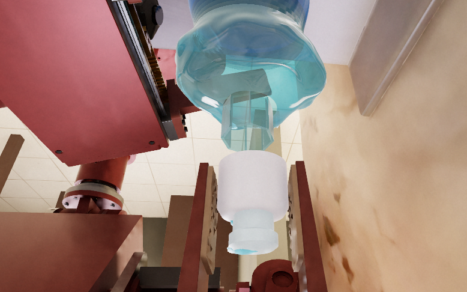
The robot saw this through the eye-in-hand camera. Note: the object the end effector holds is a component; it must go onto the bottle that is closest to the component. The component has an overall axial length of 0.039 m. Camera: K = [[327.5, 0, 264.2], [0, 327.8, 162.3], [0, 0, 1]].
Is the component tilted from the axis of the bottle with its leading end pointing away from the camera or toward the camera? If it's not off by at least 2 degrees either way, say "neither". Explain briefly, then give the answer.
Leading end at (252, 167)
30 mm back along its center line: (253, 231)
If it were straight, that would be at (253, 229)
The difference has a component of 2.0 px away from the camera
At about 0.87 px/mm, that's 2.0 / 0.87 = 2.3 mm
Its back end leans asin(2.3 / 30) = 4° that way, so its leading end points toward the camera
=> toward
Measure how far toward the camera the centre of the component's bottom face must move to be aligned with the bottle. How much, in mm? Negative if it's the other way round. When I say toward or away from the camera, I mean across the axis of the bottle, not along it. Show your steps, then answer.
Leading end at (252, 167), bottle at (247, 139)
Gap along the axis ≈ 15.7 mm
Pushed straight on, it lands at (252, 139)
Its miss has a component of 0.3 px toward the camera
Scale that way ≈ 1.23 px/mm
Offset = 0.3 / 1.23 = 0.2 mm
=> -0.2
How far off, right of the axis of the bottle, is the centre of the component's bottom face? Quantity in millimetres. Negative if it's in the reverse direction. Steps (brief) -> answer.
Leading end at (252, 167), bottle at (247, 139)
Gap along the axis ≈ 15.7 mm
Pushed straight on, it lands at (252, 139)
Its miss has a component of 4.9 px right
Scale that way ≈ 2.07 px/mm
Offset = 4.9 / 2.07 = 2.4 mm
=> 2.4
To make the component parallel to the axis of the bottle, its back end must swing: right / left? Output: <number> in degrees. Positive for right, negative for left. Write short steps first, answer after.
Leading end at (252, 167)
30 mm back along its center line: (253, 231)
If it were straight, that would be at (253, 229)
The difference has a component of 0.0 px right
At about 2.43 px/mm, that's 0.0 / 2.43 = 0.0 mm
Its back end leans asin(0.0 / 30) = 0° that way
=> 0
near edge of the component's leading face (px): (253, 150)
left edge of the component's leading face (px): (218, 167)
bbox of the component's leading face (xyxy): [218, 150, 286, 181]
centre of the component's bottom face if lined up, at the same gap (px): (247, 167)
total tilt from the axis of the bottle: 4 degrees
